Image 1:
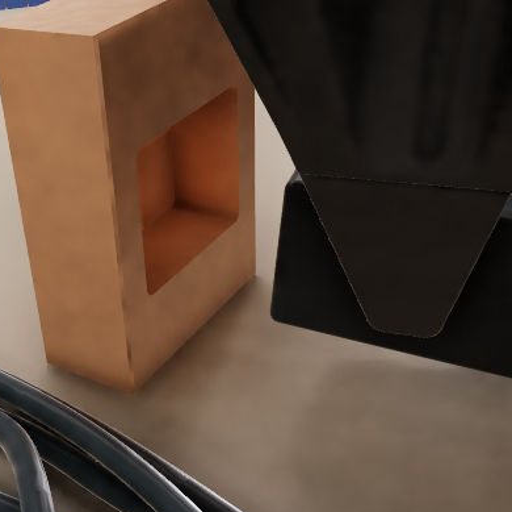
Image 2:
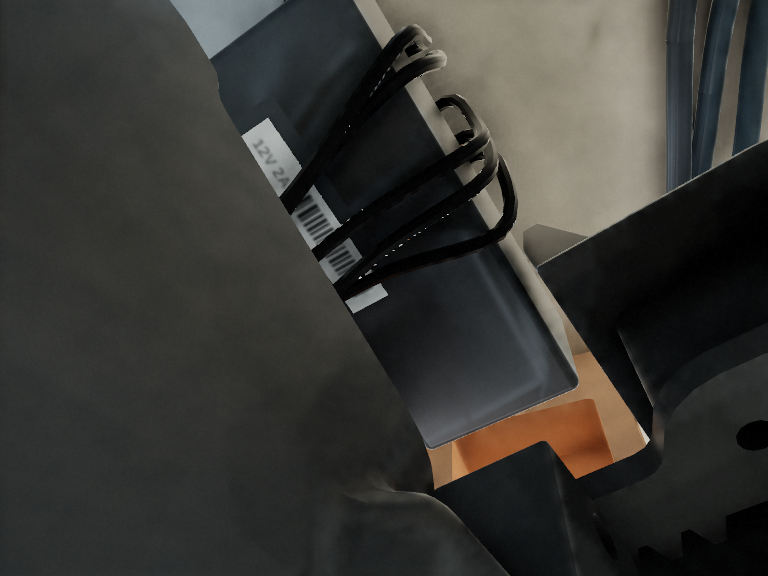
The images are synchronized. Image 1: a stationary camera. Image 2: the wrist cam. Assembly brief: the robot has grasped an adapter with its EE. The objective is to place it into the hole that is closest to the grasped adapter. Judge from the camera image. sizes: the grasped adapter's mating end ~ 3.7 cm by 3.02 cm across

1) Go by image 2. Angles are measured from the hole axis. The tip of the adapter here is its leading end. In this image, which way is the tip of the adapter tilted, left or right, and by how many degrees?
Right, 10 degrees
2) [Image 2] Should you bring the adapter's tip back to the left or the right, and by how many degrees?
The left, 10°
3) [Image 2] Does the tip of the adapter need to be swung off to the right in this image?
No.
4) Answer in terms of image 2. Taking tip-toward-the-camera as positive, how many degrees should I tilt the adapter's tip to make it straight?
-7 degrees
